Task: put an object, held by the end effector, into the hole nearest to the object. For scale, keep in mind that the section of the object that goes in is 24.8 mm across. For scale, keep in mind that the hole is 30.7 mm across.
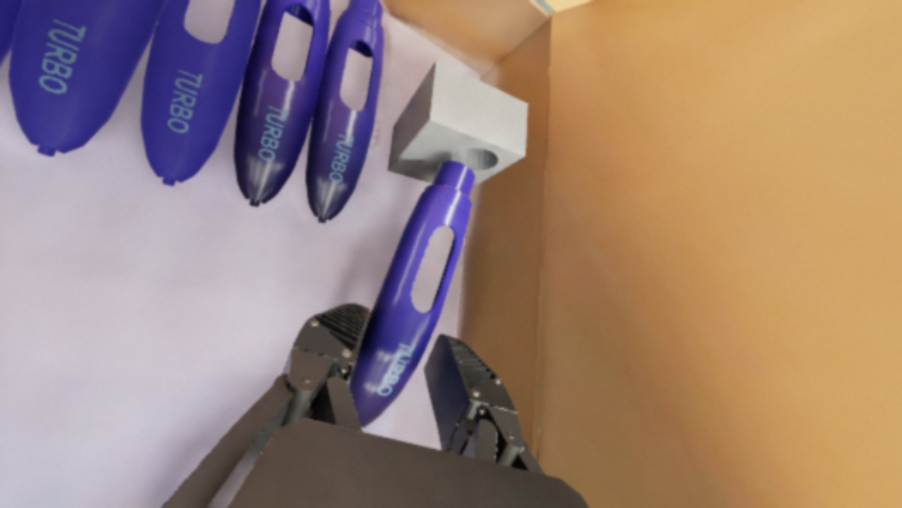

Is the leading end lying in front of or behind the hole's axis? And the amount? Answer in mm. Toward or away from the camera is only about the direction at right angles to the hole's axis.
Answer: In front, 3.5 mm

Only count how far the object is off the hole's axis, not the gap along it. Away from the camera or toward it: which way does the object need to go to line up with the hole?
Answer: away

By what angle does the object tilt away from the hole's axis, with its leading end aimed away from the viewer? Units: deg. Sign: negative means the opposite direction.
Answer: +4

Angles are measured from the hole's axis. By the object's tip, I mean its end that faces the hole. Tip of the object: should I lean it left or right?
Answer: Left.

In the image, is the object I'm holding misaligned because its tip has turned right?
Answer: Yes

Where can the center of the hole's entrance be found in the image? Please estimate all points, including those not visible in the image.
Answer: [474, 159]

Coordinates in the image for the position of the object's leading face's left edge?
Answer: [439, 166]

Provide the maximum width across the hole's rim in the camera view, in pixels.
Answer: 47 px

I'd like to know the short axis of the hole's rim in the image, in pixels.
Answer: 23 px

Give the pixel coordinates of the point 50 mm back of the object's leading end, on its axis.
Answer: [431, 241]

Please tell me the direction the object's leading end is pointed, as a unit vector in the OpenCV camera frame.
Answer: [0.32, -0.92, 0.25]

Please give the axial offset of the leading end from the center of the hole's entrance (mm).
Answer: 10.8 mm

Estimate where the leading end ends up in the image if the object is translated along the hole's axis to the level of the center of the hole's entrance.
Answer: [458, 156]
